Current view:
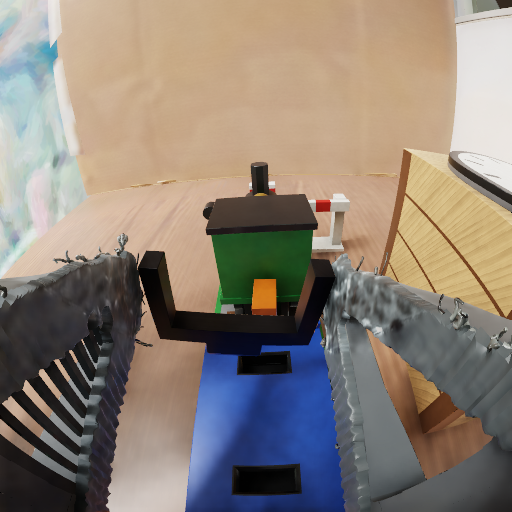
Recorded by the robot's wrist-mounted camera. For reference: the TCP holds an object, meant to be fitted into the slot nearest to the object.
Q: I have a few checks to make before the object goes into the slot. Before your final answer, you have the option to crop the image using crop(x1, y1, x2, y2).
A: crop(120, 210, 340, 430)
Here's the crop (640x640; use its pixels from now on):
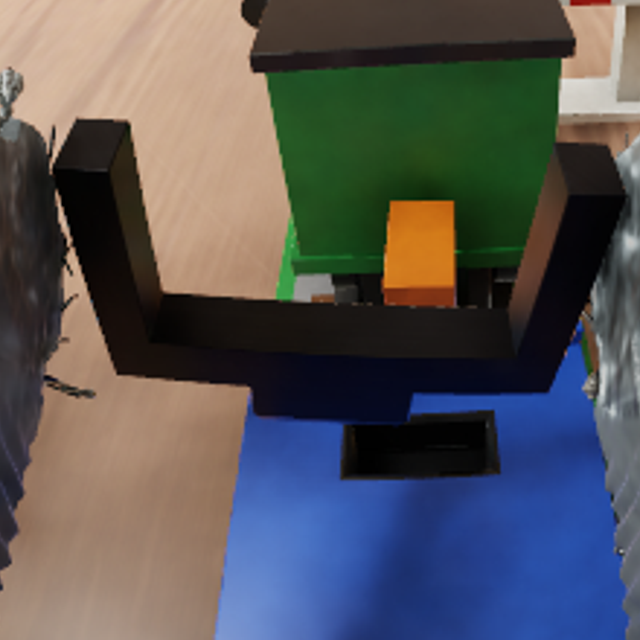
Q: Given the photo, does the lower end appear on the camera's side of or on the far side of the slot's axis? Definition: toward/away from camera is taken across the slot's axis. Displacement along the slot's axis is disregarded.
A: Camera's side
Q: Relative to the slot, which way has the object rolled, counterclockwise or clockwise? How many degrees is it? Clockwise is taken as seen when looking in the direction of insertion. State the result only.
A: Counterclockwise, 1 degree
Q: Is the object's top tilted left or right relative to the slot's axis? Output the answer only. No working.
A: Right
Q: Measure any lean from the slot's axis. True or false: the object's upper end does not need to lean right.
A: true
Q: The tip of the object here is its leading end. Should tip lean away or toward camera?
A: toward
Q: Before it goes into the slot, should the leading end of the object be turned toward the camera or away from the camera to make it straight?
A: toward
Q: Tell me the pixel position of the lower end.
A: (331, 403)
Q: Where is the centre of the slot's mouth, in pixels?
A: (419, 445)
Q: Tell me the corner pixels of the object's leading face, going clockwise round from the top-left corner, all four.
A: (262, 376), (403, 382), (404, 428), (256, 422)
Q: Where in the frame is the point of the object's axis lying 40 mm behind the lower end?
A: (339, 179)
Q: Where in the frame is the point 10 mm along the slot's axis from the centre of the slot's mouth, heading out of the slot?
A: (416, 410)
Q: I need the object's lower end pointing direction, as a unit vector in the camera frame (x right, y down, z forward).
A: [-0.08, 0.79, 0.61]
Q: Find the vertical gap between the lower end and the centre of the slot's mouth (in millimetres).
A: 17 mm
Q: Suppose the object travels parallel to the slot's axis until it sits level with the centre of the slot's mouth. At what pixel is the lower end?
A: (346, 466)
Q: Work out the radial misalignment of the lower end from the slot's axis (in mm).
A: 12 mm
